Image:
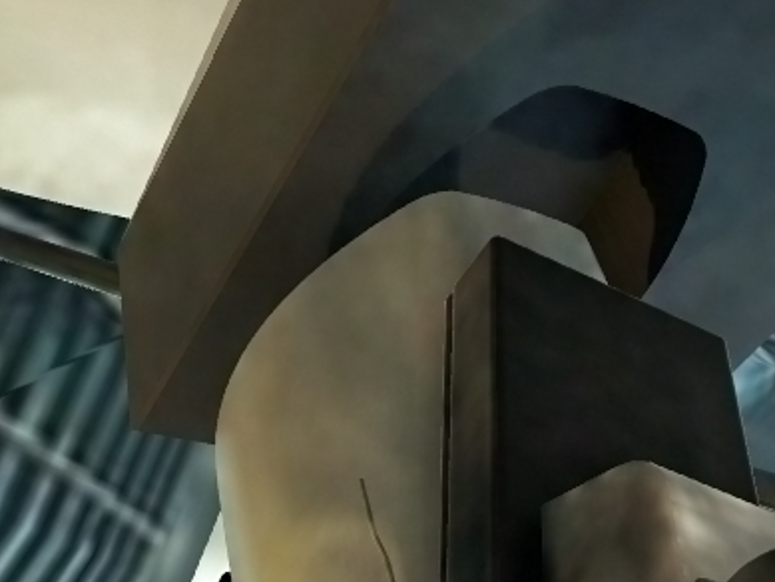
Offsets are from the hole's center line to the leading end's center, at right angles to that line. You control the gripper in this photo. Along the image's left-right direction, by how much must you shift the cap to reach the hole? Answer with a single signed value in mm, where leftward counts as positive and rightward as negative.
-12.6 mm
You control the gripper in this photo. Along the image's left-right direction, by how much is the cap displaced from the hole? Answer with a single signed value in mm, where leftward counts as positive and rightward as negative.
+12.6 mm
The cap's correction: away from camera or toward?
Away from the camera.
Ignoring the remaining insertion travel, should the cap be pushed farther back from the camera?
Yes.
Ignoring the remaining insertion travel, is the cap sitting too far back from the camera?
No.
